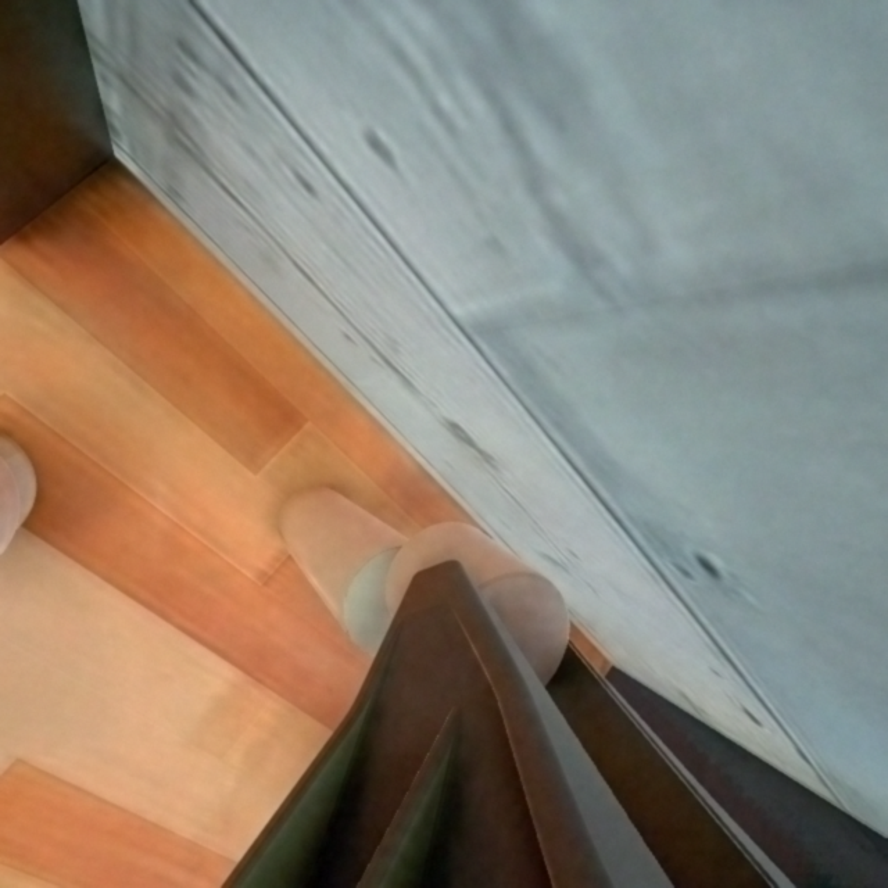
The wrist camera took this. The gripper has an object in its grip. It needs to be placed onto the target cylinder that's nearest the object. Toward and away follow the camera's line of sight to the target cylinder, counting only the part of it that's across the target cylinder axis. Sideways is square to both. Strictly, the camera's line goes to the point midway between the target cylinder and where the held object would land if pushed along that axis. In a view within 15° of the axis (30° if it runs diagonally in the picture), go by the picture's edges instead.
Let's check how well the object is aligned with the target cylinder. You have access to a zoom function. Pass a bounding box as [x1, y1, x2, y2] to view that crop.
[320, 390, 620, 690]
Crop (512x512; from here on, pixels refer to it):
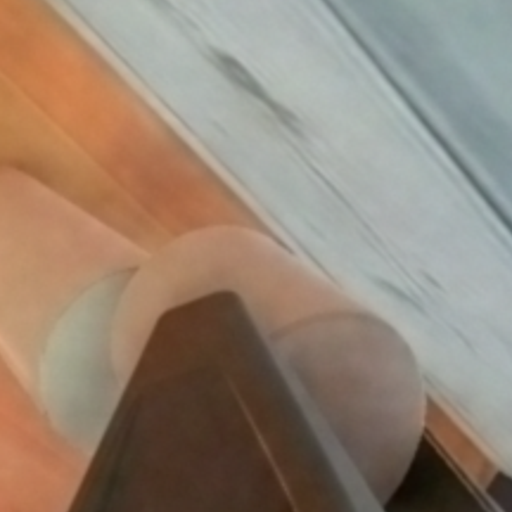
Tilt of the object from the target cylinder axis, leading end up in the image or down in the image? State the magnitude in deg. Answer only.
6 degrees up
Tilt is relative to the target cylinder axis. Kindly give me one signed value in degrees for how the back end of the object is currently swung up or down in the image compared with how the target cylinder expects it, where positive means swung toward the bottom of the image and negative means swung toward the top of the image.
+6°
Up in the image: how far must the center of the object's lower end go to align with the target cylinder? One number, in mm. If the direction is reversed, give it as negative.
-11
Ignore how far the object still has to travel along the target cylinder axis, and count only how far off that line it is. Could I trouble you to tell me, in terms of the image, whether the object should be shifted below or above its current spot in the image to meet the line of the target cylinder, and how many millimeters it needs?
Below, 11 mm
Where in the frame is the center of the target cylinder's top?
(134, 363)
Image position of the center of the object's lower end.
(211, 326)
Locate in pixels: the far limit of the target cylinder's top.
(198, 414)
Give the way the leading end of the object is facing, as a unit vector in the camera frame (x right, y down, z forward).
[-0.39, -0.18, 0.90]
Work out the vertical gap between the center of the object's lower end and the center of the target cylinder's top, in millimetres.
15
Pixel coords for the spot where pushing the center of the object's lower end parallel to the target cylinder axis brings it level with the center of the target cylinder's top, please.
(166, 293)
